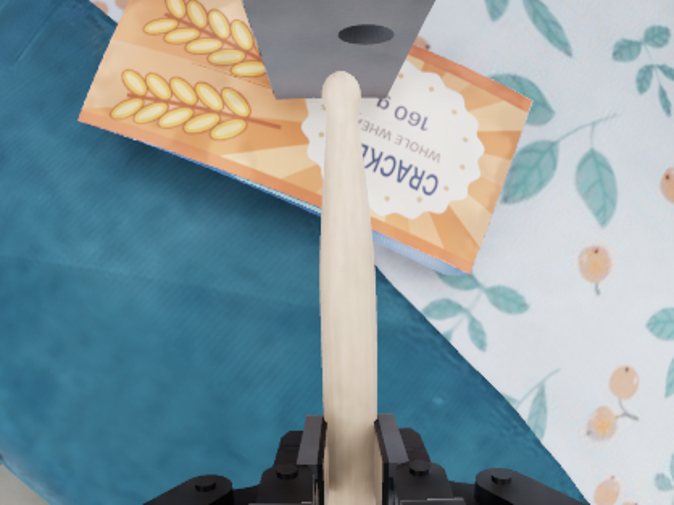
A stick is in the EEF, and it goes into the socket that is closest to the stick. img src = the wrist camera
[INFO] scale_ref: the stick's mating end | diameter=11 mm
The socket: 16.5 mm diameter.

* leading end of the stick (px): (340, 72)
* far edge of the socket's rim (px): (365, 44)
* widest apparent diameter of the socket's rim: 57 px
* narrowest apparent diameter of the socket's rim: 20 px
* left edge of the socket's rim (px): (337, 35)
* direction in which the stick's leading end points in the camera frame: [-0.03, -0.98, -0.20]
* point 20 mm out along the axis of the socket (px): (368, 97)
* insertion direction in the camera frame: [-0.02, -0.97, -0.24]
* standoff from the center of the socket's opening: 12.1 mm
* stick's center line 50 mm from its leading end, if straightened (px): (344, 240)
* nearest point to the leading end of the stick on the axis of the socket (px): (367, 71)
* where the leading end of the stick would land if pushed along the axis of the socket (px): (339, 35)
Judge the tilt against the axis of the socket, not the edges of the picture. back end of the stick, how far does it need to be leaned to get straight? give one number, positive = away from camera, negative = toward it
+2°
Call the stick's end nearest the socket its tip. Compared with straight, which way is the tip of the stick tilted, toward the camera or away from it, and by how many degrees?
Away from the camera, 2°
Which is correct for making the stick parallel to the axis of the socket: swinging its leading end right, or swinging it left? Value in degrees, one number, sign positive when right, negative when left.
1
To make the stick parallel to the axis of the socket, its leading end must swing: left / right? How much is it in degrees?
right, 1 degree
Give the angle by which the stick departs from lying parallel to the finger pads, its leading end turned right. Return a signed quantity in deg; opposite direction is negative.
0
